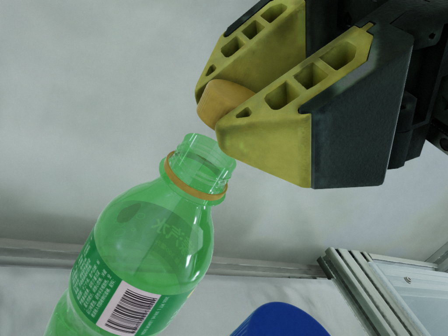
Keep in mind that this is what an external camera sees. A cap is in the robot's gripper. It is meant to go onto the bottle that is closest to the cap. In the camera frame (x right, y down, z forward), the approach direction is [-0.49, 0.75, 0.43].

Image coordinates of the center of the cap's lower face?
(228, 122)

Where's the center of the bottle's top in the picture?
(210, 151)

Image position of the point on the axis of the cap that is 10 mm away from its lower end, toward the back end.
(238, 101)

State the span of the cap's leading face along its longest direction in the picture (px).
71

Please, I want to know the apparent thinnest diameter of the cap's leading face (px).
27

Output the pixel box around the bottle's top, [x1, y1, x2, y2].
[184, 133, 236, 170]

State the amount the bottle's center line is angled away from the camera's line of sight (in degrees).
66

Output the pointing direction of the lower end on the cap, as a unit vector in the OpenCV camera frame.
[-0.41, 0.77, 0.49]

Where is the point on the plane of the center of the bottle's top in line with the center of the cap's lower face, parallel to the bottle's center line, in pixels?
(215, 144)

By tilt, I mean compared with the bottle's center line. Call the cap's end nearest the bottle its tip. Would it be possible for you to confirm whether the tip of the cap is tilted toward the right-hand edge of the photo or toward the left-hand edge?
It is tilted toward the right-hand edge.

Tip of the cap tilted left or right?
Right

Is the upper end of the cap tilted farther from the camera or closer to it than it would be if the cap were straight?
closer

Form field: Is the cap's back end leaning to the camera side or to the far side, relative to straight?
The back end leans 3° to the camera side.

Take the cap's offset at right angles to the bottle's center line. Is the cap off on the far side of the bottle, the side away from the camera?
Yes

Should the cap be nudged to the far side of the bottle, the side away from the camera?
No
